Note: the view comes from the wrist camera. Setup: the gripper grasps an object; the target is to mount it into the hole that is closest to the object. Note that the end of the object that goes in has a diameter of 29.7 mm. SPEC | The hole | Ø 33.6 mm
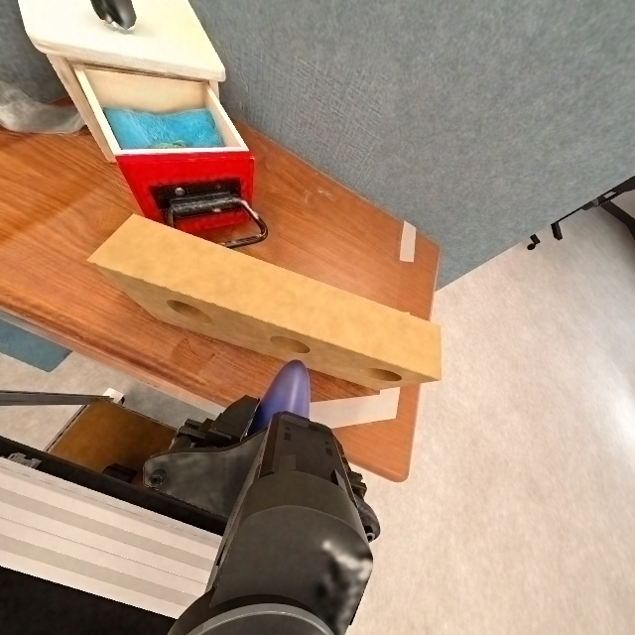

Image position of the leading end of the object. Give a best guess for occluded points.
(298, 360)
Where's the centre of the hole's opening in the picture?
(289, 345)
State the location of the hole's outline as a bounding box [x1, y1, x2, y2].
[269, 335, 310, 353]
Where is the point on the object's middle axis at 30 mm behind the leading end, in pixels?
(286, 399)
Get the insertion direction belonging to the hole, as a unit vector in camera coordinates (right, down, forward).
[0.25, -0.86, 0.44]
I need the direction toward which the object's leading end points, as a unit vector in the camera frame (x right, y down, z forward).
[0.23, -0.85, 0.47]
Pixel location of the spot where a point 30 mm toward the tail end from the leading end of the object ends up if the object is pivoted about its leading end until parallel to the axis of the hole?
(286, 399)
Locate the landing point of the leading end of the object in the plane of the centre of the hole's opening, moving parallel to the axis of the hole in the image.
(301, 349)
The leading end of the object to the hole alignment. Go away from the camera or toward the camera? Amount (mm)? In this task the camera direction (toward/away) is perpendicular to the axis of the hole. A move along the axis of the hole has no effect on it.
Unclear from this view: somewhere between 9 mm toward and 2 mm away. A closer look or another angle would help.
